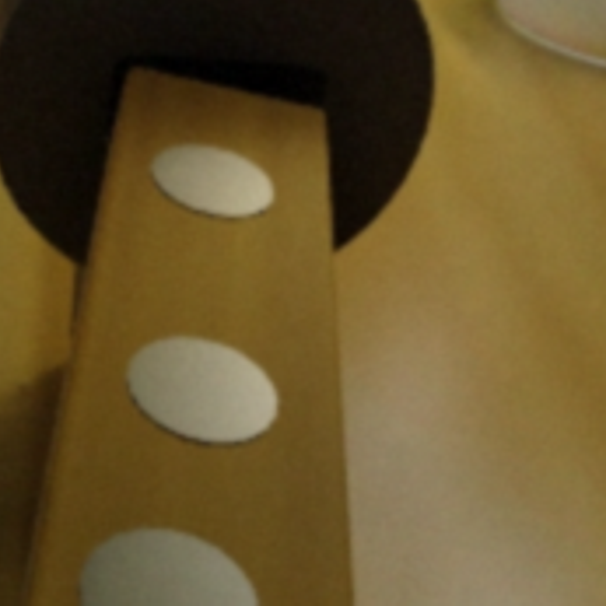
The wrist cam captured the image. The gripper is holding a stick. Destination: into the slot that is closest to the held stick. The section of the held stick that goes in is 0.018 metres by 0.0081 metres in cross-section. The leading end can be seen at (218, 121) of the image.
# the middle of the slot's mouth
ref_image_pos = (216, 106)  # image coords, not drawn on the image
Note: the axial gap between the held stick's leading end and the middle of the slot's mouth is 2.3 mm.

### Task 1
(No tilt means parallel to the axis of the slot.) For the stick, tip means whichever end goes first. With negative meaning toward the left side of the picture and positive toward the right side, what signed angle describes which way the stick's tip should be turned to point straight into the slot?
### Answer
-11°

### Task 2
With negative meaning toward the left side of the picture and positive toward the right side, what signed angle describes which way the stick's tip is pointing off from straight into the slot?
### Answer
+11°

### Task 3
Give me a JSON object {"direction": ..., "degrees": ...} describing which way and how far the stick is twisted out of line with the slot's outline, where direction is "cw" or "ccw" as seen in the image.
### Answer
{"direction": "cw", "degrees": 5}

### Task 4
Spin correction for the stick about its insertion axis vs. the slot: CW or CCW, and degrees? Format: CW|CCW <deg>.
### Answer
CCW 5

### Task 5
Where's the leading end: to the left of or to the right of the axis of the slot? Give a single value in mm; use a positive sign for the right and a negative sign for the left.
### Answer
0

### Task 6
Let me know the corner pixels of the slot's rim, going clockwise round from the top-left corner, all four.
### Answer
(116, 52), (329, 65), (311, 158), (104, 147)

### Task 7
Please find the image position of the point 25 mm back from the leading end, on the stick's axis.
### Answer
(206, 285)

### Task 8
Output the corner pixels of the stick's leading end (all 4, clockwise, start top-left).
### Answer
(129, 60), (328, 106), (305, 180), (111, 135)

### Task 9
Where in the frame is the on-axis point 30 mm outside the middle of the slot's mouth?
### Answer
(283, 294)

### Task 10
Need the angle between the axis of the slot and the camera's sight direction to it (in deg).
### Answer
29

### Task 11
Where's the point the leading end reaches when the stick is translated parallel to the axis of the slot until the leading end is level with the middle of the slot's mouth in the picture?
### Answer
(214, 109)

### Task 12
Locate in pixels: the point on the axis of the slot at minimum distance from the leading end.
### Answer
(220, 118)
